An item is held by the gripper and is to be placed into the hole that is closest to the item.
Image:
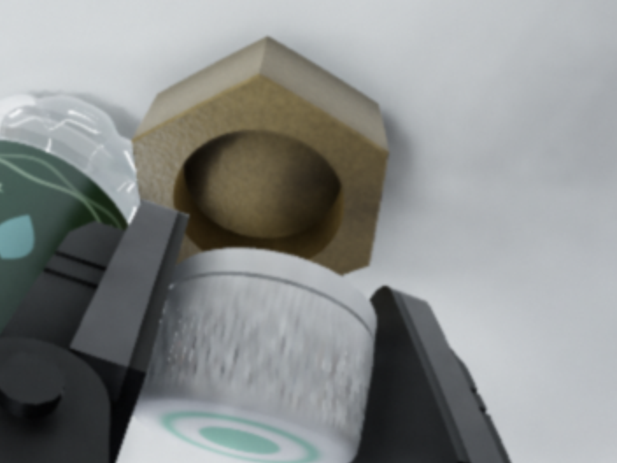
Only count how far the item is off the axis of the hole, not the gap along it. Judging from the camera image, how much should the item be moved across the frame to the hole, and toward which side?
4 mm toward the left

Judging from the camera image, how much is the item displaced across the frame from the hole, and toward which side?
4 mm toward the right

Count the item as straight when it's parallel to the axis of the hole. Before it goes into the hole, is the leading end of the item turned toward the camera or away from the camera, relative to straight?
toward

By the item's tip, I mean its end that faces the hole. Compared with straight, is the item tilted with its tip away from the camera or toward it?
It's tilted with its tip toward the camera.

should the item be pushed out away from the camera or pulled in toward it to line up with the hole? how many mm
pushed out away from the camera, 9 mm

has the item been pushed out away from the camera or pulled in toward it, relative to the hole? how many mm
pulled in toward the camera, 9 mm

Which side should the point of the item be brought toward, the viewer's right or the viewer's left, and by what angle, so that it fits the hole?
The viewer's left, 6°

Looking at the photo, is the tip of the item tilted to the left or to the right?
To the right.
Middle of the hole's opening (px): (257, 206)
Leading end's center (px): (270, 308)
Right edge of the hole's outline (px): (343, 217)
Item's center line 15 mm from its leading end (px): (247, 408)
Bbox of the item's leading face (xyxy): [168, 246, 376, 355]
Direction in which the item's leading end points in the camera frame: [0.22, -0.87, 0.43]
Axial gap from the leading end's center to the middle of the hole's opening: 38 mm
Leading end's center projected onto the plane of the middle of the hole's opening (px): (283, 170)
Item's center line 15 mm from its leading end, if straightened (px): (261, 394)
